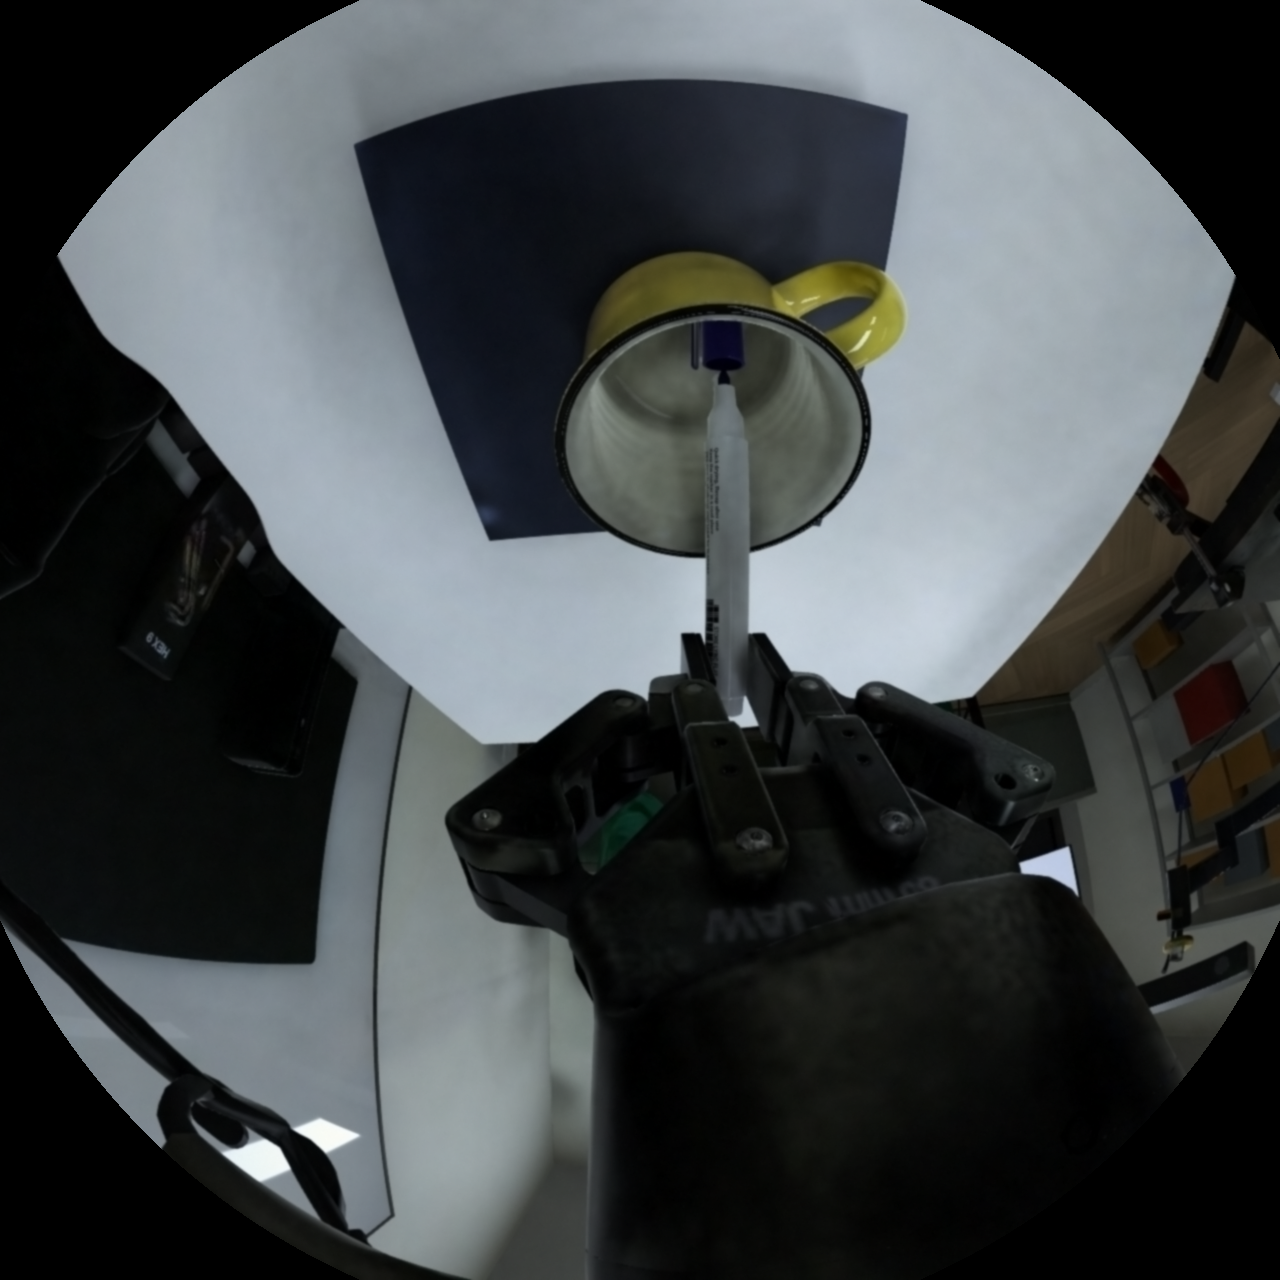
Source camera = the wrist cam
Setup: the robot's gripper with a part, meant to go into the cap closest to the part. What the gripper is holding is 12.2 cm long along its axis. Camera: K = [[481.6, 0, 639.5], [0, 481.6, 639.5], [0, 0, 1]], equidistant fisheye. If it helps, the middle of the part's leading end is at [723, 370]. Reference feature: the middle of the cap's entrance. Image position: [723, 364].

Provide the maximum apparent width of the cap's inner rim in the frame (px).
36
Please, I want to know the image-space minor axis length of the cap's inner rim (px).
13
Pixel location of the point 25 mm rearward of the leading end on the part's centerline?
[725, 433]
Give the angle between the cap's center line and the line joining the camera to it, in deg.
68
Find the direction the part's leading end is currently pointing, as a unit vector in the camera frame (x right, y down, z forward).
[0.01, -1.00, -0.10]
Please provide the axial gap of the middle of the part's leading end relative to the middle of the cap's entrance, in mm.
3.0
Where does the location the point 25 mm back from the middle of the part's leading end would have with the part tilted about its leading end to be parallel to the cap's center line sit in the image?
[725, 435]
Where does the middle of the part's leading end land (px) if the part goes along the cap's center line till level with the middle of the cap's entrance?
[723, 362]
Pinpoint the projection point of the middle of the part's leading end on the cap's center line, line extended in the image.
[723, 371]
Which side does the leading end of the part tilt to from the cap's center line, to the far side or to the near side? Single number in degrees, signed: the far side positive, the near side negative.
5
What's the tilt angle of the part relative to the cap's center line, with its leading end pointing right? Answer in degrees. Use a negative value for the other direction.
-1
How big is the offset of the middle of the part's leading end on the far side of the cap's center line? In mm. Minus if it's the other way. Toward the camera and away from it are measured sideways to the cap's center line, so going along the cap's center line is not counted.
-1.9
